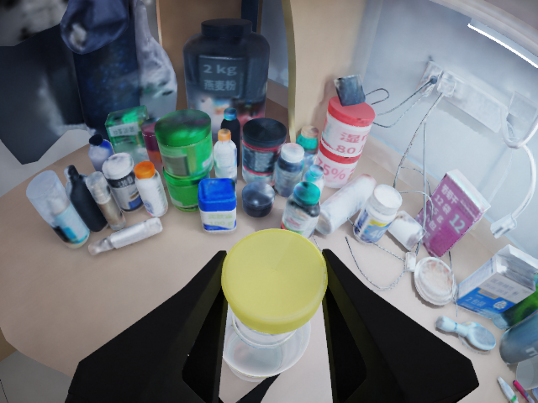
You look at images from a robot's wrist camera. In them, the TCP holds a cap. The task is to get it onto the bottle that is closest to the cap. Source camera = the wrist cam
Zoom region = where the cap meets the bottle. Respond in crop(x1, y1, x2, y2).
crop(190, 220, 360, 390)
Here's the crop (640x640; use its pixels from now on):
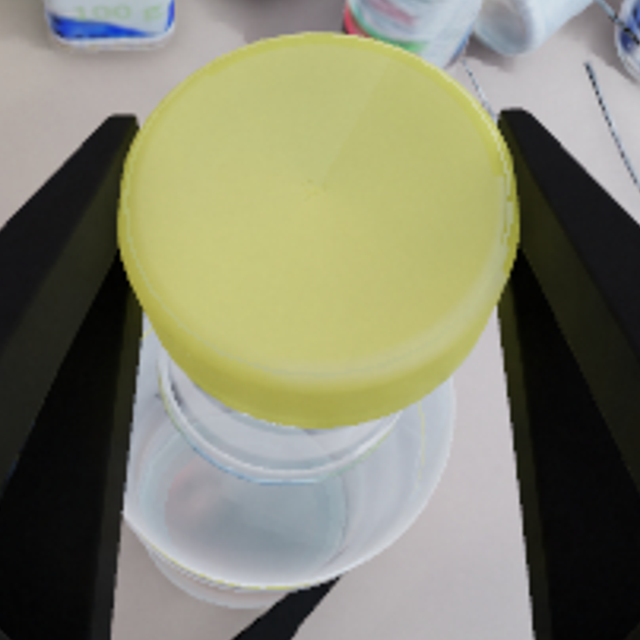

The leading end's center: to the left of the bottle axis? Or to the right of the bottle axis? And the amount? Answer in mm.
right, 0.9 mm

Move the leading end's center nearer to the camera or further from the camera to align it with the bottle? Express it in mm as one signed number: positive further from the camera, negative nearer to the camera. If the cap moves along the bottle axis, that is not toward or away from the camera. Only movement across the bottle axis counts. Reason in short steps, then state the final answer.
Leading end at [319, 257], bottle at [298, 312]
Gap along the axis ≈ 27.9 mm
Pushed straight on, it lands at [300, 329]
Its miss has a component of 16.4 px nearer to the camera
Scale that way ≈ 6.51 px/mm
Offset = 16.4 / 6.51 = 2.5 mm
=> 2.5

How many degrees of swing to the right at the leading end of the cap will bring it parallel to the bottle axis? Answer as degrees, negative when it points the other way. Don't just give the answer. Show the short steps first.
Leading end at [319, 257]
10 mm back along its center line: [318, 222]
If it were straight, that would be at [328, 223]
The difference has a component of 9.4 px to the left
At about 9.36 px/mm, that's 9.4 / 9.36 = 1.0 mm
Its rear end leans asin(1.0 / 10) = 6° that way, so its leading end points to the right
=> -6
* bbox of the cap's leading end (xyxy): [140, 106, 497, 430]
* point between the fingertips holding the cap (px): [318, 152]
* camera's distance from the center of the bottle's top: 14.2 cm
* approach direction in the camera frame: [-0.08, 0.66, 0.75]
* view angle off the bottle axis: 19°
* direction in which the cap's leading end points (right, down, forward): [0.03, 0.66, 0.75]
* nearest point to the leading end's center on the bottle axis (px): [316, 237]
